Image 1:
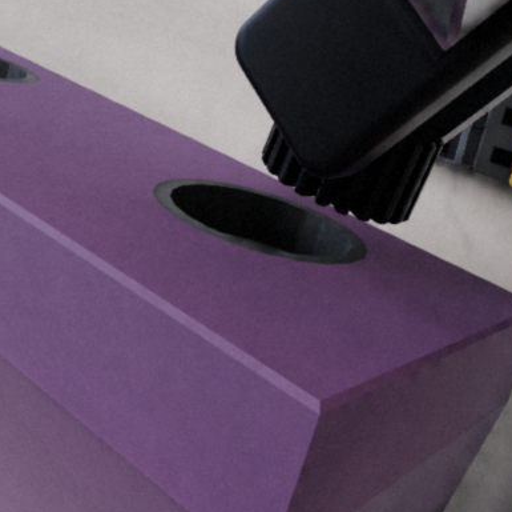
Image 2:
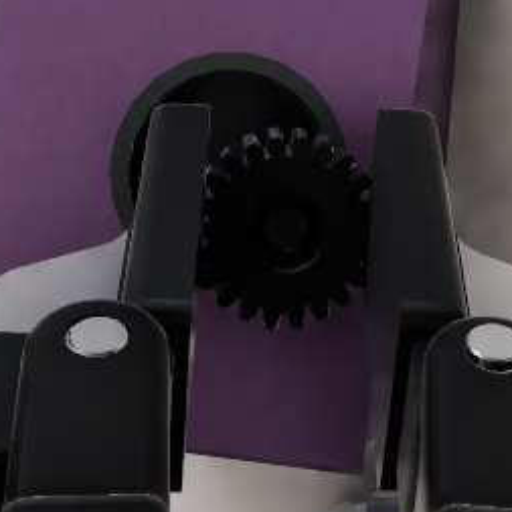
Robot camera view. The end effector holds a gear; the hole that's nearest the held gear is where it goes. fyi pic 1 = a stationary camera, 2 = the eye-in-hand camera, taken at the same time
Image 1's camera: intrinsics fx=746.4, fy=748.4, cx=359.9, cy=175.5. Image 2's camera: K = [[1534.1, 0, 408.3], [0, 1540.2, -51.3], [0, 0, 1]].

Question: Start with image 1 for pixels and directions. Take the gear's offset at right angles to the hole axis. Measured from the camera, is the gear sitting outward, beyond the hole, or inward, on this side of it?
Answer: Outward

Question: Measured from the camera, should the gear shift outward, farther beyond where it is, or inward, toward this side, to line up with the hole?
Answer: Inward

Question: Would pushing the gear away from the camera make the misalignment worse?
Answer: Yes

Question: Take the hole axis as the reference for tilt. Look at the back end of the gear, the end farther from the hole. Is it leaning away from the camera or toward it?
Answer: Toward it

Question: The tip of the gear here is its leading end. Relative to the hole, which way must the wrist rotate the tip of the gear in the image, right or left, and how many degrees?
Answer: Right, 5 degrees

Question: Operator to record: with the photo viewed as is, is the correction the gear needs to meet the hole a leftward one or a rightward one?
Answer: Leftward
